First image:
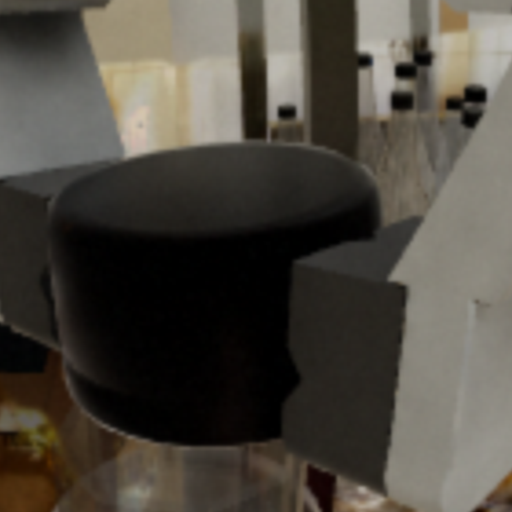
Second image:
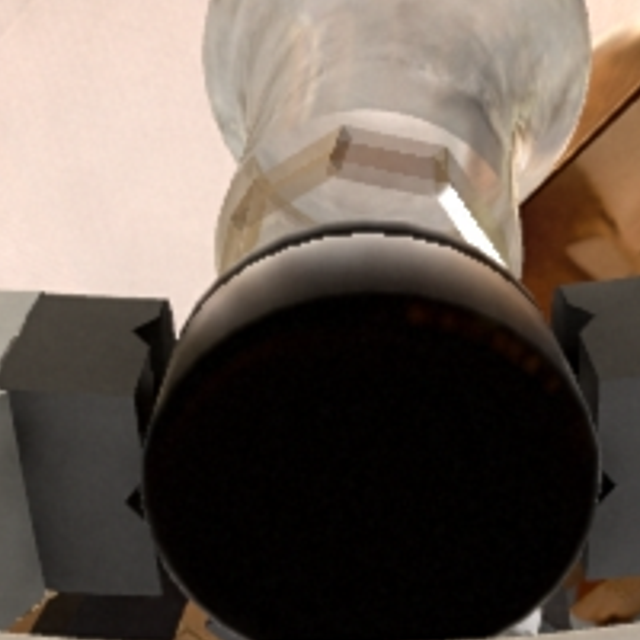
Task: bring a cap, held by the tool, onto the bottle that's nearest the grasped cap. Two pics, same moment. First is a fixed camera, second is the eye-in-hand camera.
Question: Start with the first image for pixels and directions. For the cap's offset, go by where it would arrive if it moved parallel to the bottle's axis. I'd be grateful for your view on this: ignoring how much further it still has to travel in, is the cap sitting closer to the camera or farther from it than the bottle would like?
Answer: farther
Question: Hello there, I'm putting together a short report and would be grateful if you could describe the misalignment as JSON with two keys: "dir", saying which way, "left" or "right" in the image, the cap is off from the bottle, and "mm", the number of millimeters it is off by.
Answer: {"dir": "right", "mm": 3.8}
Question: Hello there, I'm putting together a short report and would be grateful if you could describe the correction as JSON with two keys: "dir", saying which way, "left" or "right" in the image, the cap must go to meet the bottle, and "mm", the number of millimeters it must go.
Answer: {"dir": "left", "mm": 3.8}
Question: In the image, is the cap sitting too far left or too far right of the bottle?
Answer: Right
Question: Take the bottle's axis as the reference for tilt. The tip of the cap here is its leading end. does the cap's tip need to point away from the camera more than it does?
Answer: yes
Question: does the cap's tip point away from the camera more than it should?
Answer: no
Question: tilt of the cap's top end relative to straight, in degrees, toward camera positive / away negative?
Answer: -4°
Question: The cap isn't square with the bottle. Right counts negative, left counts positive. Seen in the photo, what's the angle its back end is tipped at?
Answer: 3°
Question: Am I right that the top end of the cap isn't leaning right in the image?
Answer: Yes
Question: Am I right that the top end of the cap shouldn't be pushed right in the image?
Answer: No
